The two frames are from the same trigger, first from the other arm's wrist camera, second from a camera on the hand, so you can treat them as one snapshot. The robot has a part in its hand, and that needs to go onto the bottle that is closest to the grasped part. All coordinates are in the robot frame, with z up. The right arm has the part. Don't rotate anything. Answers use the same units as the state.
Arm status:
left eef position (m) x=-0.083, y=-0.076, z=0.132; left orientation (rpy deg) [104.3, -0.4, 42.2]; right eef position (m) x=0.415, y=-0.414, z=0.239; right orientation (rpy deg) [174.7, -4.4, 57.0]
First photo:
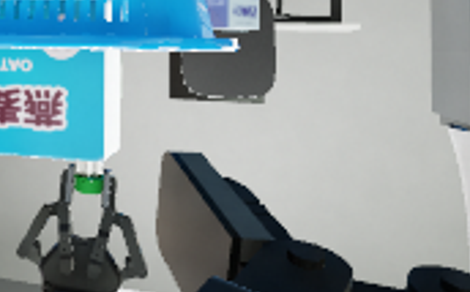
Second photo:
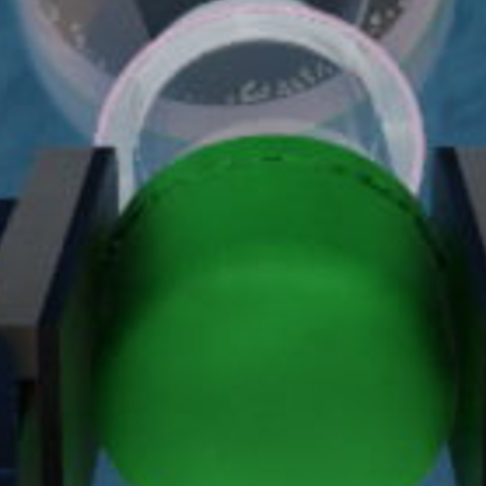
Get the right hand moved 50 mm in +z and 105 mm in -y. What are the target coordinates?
x=0.415, y=-0.519, z=0.289
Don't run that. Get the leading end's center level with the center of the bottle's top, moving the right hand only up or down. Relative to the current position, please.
x=0.000, y=0.000, z=-0.002
